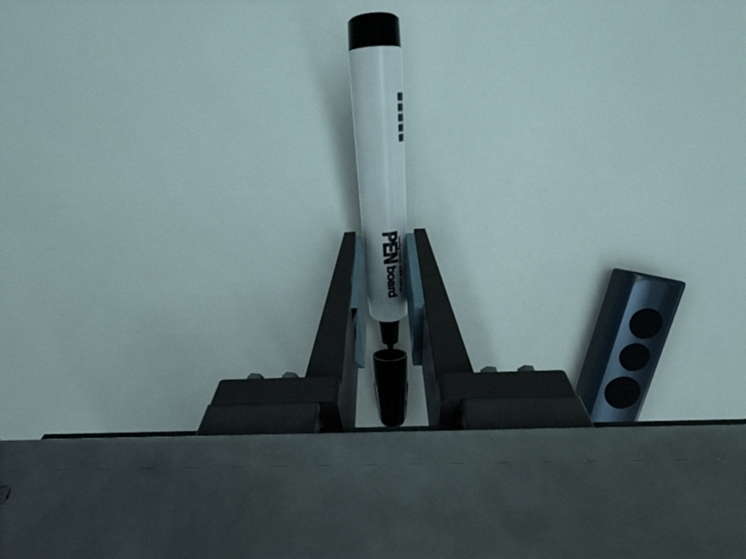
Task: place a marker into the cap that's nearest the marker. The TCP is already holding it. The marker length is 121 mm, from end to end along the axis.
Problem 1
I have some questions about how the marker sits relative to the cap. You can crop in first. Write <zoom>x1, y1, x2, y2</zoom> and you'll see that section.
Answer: <zoom>330, 270, 430, 370</zoom>
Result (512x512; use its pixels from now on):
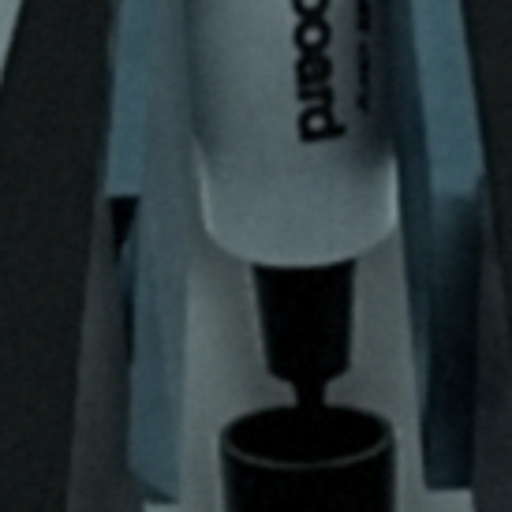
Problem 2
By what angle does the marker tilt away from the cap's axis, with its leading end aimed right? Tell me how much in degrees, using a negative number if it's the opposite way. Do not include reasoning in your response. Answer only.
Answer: 0
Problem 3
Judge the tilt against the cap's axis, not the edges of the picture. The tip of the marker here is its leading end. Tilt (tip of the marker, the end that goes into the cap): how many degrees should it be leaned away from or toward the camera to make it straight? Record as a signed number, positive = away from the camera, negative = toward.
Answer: -16°
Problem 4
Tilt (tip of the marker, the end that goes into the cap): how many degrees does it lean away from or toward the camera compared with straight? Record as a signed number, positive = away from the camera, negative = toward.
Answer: 16°
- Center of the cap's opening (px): [306, 433]
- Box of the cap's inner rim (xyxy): [229, 405, 383, 463]
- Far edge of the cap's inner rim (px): [305, 405]
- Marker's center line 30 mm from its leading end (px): [294, 106]
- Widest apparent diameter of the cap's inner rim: 155 px
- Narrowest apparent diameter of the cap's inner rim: 58 px
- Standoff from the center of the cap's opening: 2 mm
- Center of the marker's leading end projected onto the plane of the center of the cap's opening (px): [311, 434]
